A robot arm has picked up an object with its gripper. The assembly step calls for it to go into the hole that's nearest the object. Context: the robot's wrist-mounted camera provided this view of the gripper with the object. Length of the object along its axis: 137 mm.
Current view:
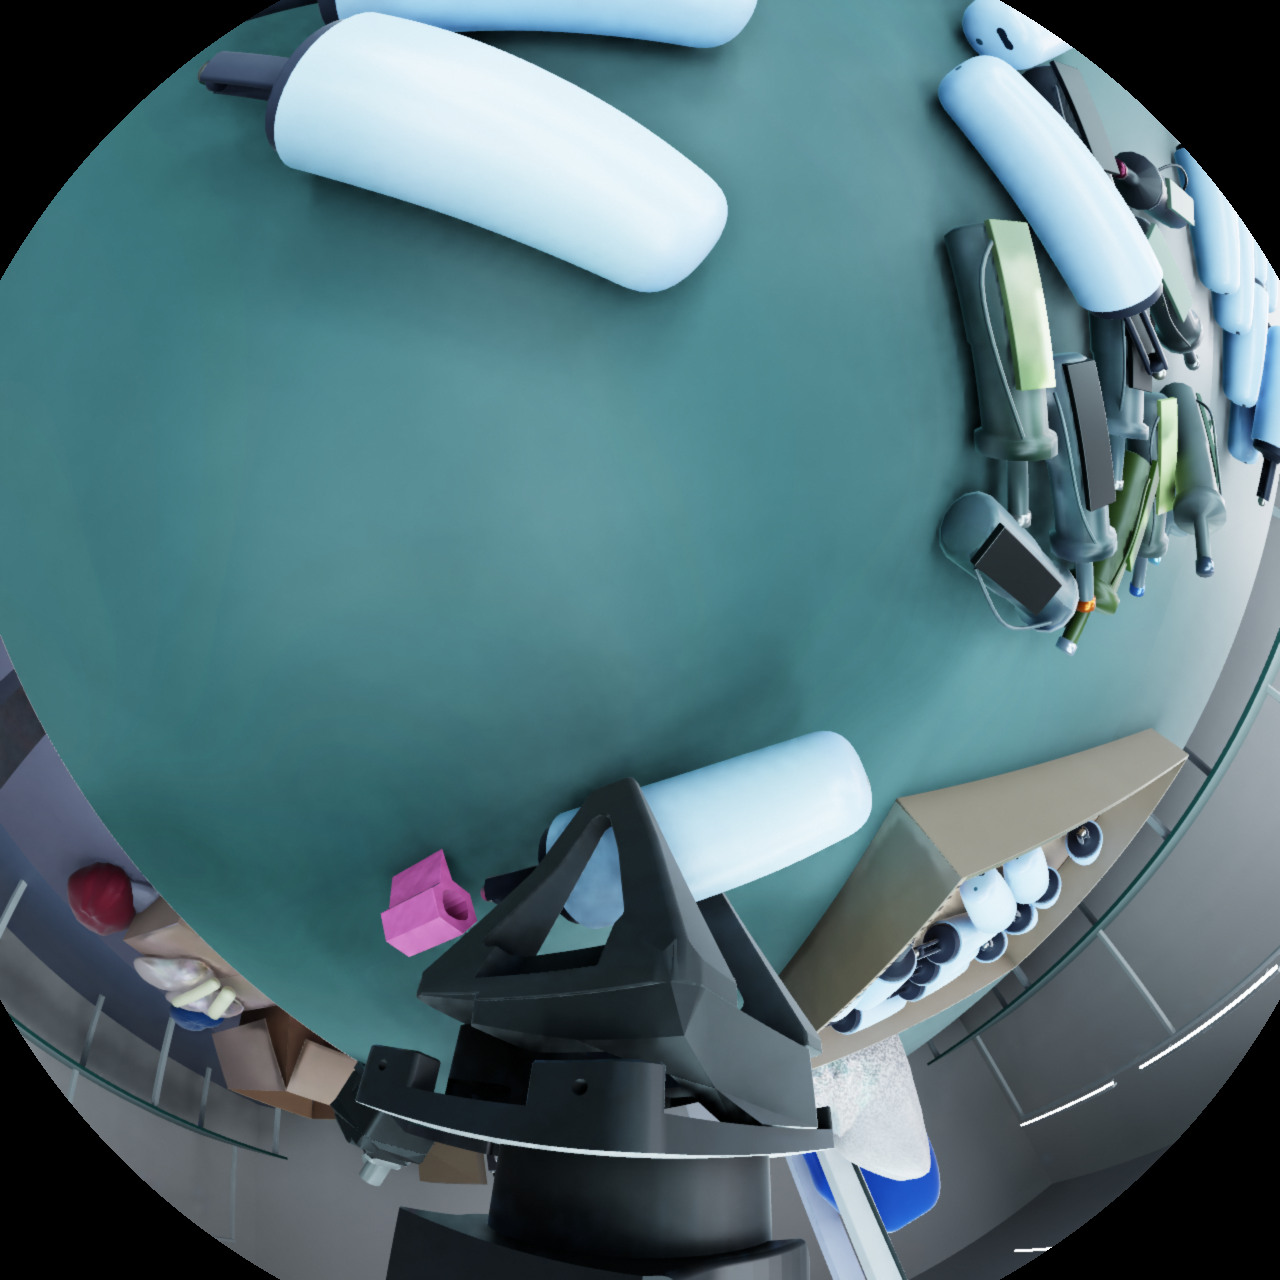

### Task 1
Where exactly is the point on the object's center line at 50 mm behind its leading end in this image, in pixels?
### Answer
[597, 866]
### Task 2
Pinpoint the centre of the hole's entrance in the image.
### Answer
[455, 905]
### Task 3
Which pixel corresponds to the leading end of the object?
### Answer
[483, 894]
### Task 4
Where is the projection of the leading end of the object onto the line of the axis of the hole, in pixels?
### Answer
[467, 898]
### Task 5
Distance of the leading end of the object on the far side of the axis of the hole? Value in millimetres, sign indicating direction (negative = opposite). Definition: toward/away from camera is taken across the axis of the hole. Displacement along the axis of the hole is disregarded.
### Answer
+9.8
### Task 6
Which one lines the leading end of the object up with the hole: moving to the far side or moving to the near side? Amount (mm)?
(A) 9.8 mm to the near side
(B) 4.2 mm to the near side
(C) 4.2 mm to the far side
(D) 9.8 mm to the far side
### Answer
A
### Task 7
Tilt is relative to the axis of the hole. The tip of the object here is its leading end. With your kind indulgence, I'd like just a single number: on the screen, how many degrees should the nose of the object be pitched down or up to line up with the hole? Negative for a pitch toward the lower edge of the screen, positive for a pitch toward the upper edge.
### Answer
-10.6°
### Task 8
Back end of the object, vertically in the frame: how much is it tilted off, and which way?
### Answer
10.6°, down
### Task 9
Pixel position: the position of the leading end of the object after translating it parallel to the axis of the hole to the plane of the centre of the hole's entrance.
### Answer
[471, 900]
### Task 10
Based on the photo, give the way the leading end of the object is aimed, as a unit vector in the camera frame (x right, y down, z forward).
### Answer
[-0.87, 0.42, 0.26]
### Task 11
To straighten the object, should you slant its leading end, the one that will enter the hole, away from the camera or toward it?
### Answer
toward
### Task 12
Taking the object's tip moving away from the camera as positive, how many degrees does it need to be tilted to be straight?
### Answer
-6.5°
